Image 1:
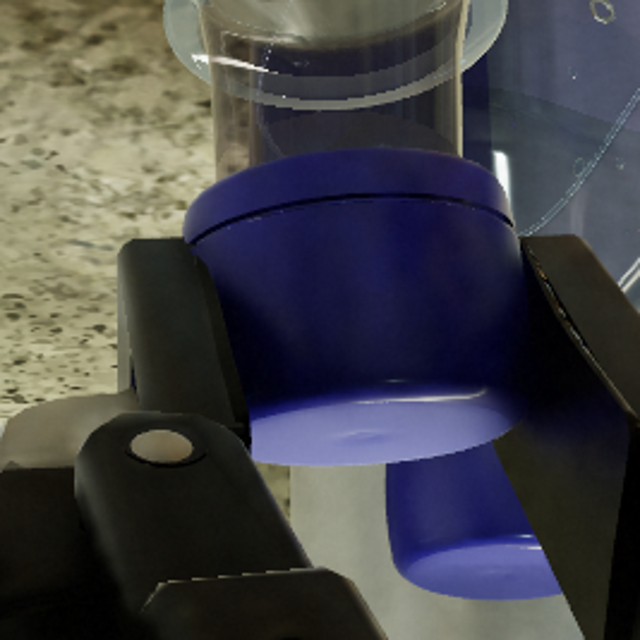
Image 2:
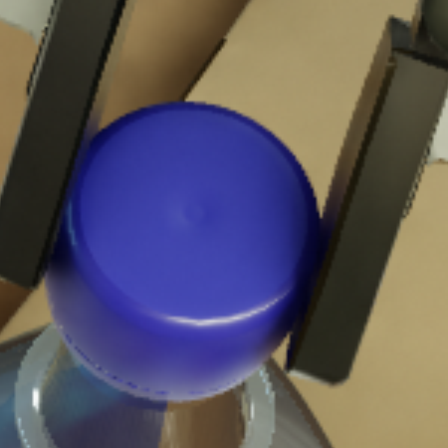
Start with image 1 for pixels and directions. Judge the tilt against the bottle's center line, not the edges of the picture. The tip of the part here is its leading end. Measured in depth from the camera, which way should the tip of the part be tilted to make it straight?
Away from the camera
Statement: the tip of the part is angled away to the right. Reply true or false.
false
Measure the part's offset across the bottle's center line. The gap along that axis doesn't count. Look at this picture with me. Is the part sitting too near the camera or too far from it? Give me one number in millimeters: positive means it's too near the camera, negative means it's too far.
+2.7 mm
